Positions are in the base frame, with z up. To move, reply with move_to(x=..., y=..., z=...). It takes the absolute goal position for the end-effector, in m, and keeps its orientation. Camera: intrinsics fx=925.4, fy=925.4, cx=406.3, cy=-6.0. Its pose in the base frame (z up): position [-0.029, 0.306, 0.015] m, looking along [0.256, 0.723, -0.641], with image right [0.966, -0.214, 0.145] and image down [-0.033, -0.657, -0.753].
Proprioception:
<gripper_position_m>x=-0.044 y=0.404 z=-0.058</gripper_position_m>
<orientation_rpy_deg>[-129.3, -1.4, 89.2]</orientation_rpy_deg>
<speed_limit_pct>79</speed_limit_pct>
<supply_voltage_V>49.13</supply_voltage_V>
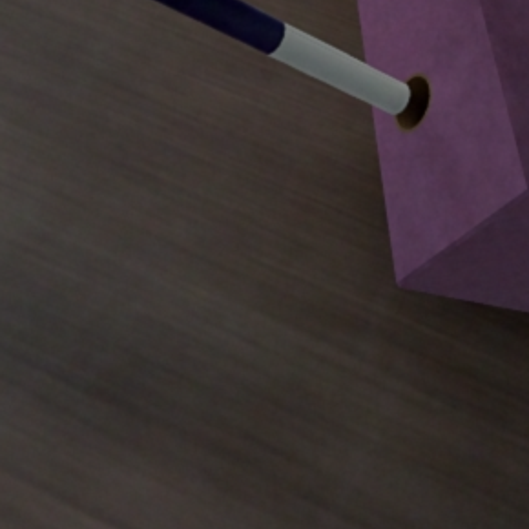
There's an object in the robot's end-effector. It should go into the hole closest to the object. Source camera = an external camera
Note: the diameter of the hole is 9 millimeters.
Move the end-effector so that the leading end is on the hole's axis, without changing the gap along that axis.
move_to(x=-0.044, y=0.404, z=-0.058)
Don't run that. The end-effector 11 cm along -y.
move_to(x=-0.044, y=0.294, z=-0.058)
